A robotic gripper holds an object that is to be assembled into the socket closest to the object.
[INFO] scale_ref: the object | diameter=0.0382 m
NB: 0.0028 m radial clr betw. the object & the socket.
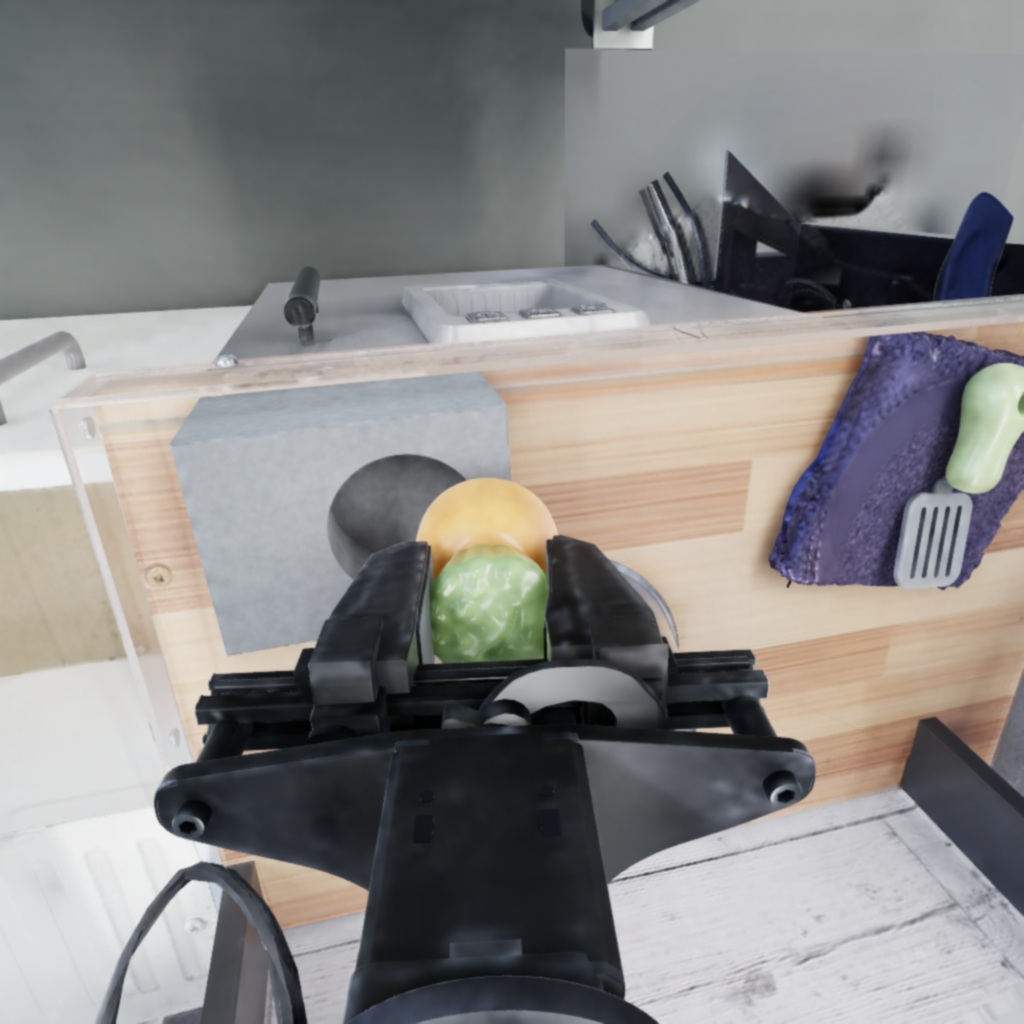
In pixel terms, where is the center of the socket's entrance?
(405, 528)
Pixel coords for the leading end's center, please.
(487, 541)
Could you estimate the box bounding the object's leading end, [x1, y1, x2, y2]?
[419, 476, 555, 601]
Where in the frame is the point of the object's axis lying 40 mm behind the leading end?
(488, 620)
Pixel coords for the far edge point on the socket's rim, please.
(429, 590)
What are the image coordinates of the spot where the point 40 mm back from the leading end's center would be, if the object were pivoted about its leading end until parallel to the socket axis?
(523, 619)
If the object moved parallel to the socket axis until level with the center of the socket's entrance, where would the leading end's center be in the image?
(478, 520)
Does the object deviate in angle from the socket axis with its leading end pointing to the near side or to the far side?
far side
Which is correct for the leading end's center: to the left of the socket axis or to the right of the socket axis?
right
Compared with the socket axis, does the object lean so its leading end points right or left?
right
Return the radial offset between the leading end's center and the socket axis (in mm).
21 mm
